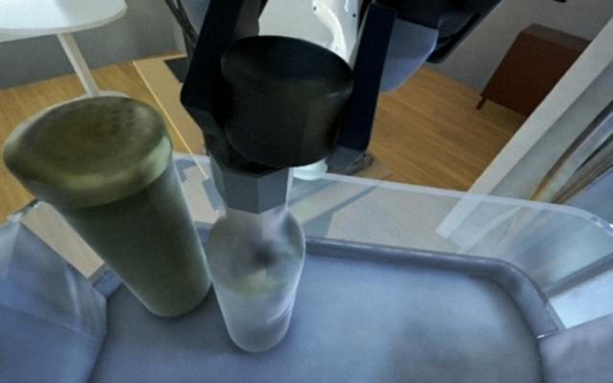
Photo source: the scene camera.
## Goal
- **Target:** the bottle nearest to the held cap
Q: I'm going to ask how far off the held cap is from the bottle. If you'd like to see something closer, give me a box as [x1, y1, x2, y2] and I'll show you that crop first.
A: [200, 0, 420, 220]
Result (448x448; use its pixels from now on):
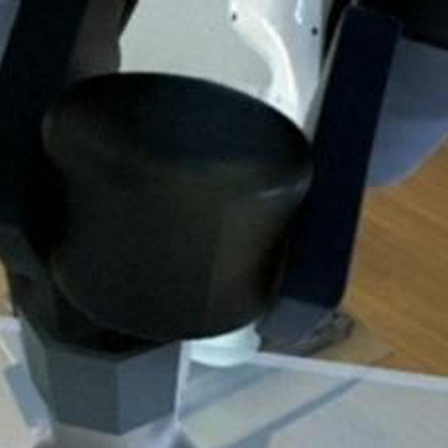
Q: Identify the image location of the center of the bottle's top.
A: [109, 298]
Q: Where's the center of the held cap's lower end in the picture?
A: [167, 266]
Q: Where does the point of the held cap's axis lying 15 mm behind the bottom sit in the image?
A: [182, 163]
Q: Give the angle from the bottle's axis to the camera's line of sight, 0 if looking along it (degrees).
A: 49.8
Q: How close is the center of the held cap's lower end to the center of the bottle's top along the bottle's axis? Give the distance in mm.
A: 6 mm
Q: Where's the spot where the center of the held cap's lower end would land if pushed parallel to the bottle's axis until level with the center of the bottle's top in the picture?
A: [165, 302]
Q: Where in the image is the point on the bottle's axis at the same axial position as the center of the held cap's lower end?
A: [108, 262]
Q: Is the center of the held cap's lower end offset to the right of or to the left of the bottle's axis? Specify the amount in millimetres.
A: 8 mm right
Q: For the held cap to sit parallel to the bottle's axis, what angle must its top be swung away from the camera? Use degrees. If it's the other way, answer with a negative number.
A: -0.2
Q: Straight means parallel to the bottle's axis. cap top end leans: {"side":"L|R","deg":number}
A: {"side":"R","deg":3.3}
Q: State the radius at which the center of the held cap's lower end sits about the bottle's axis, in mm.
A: 8
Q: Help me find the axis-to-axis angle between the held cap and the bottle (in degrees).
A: 3.3
